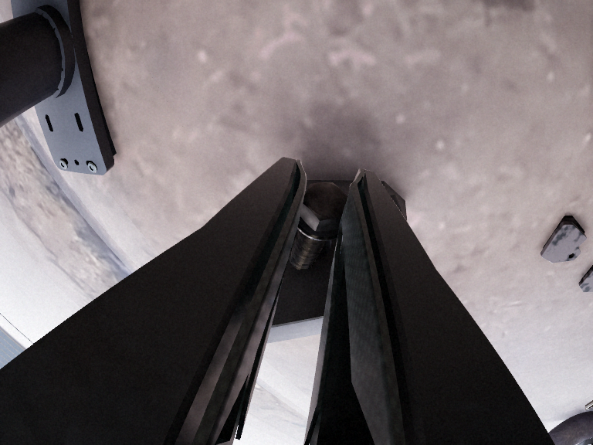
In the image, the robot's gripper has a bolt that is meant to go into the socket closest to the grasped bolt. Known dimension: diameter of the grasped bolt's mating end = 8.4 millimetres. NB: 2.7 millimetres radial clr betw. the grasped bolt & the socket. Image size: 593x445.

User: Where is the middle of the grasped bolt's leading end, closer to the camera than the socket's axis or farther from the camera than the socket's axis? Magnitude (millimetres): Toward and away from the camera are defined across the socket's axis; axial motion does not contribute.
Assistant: 6.4 mm closer

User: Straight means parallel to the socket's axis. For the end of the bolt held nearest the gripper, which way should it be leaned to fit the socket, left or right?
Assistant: left

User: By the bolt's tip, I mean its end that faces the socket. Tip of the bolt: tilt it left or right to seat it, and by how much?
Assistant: Right by 14°

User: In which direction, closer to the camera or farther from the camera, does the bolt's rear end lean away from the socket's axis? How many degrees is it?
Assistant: 2 degrees closer

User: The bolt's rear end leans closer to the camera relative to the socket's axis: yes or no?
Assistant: yes
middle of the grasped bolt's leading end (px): (302, 258)
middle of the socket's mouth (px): (311, 242)
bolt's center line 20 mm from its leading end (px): (314, 228)
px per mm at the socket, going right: 2.9
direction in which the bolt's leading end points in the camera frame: [-0.15, 0.50, 0.85]
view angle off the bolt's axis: 26 degrees
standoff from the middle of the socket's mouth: 1.7 mm
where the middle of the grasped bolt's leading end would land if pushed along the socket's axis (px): (302, 260)
